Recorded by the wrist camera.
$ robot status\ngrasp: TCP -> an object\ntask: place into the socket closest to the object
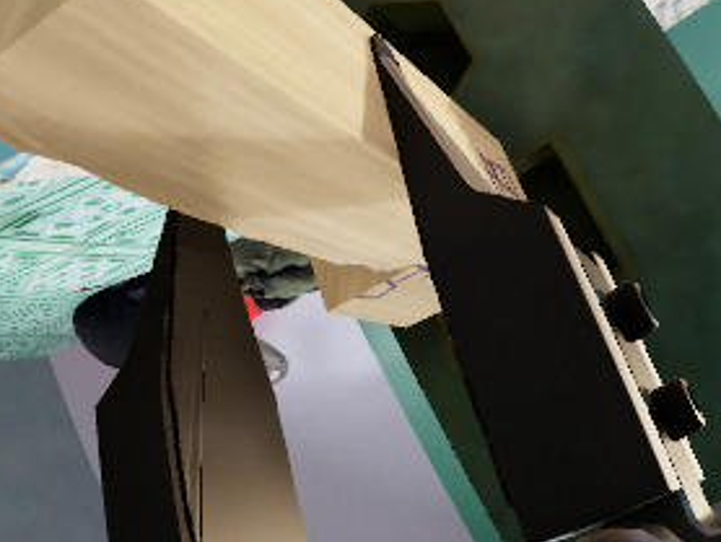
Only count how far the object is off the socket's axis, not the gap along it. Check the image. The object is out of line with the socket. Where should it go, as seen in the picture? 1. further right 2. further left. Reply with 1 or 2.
1
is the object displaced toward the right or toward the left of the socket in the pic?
toward the left
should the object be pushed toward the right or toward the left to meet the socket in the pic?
toward the right
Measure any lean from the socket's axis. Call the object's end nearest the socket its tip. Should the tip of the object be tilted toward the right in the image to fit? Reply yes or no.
no
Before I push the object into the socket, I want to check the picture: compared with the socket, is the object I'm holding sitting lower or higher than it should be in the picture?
higher
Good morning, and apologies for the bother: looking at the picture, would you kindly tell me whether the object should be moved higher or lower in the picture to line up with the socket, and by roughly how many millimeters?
Lower, by 4.0 mm
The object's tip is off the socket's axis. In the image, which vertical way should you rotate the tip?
Up
